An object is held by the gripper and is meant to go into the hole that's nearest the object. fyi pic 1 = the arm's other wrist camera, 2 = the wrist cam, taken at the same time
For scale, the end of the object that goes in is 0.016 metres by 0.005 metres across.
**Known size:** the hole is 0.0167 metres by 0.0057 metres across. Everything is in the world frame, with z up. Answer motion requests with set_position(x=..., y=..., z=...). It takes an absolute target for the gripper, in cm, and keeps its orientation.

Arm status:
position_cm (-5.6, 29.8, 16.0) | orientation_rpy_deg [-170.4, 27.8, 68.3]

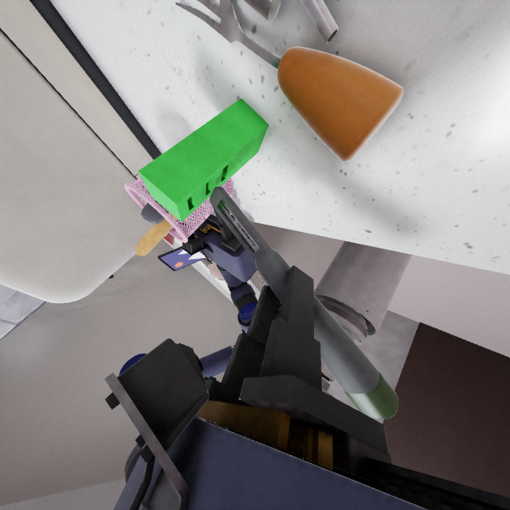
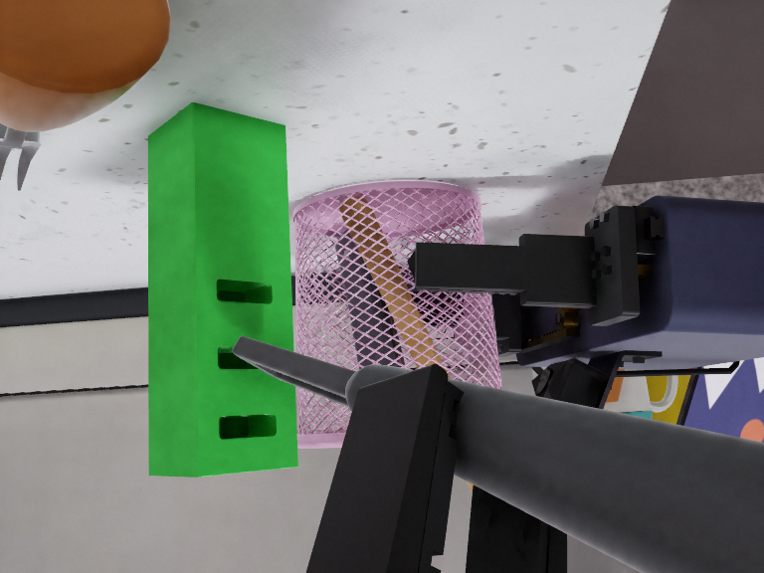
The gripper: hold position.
set_position(x=-5.6, y=29.8, z=16.0)
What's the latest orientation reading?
[-170.4, 27.8, 68.3]
